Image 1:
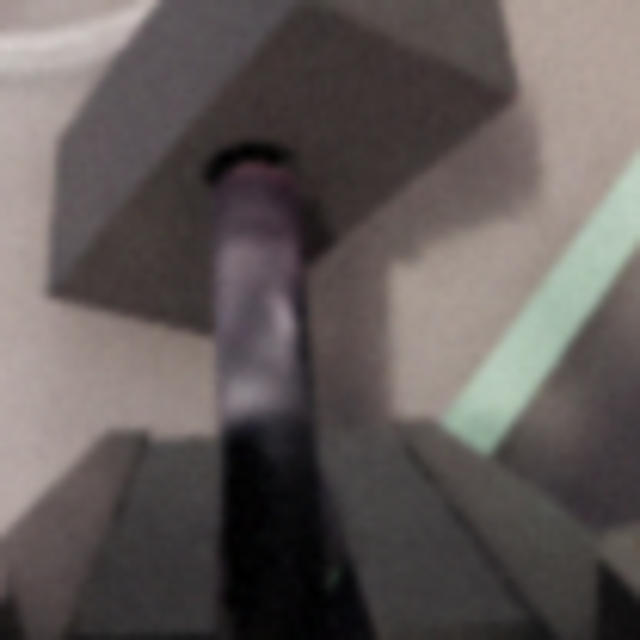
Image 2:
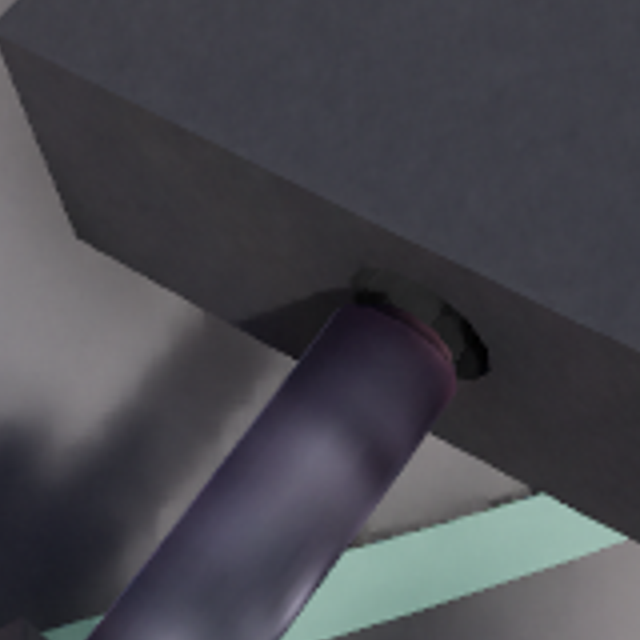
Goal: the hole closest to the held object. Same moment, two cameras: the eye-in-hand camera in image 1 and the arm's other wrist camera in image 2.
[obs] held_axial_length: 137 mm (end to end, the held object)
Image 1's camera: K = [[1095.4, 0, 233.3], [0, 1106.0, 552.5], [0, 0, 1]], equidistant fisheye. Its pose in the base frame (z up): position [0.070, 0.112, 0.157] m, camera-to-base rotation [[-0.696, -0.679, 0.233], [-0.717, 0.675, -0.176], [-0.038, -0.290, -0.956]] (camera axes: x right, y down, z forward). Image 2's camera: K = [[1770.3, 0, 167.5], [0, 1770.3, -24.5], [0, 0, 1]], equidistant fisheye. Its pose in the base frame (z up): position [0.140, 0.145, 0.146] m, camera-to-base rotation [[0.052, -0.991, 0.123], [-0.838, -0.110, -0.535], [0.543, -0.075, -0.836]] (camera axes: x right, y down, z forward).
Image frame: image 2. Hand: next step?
It's lined up and straight, so slide it straight in.
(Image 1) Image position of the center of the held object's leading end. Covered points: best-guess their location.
(255, 182)
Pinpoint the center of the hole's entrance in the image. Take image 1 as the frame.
(254, 174)
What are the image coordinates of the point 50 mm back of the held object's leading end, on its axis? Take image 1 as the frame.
(271, 570)
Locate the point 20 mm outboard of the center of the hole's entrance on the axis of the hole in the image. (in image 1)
(259, 312)
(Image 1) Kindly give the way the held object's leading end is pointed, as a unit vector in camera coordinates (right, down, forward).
[-0.03, -0.95, 0.31]
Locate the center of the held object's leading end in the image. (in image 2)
(409, 335)
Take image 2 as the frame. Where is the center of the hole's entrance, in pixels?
(419, 324)
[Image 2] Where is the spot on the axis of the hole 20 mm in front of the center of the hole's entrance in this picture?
(263, 526)
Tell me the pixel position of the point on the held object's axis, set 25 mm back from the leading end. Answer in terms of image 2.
(215, 594)
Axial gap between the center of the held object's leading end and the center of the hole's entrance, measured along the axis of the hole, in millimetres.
1.2 mm
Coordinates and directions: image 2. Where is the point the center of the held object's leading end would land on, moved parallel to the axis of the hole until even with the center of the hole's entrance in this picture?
(417, 324)
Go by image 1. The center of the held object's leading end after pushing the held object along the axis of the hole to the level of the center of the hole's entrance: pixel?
(254, 175)
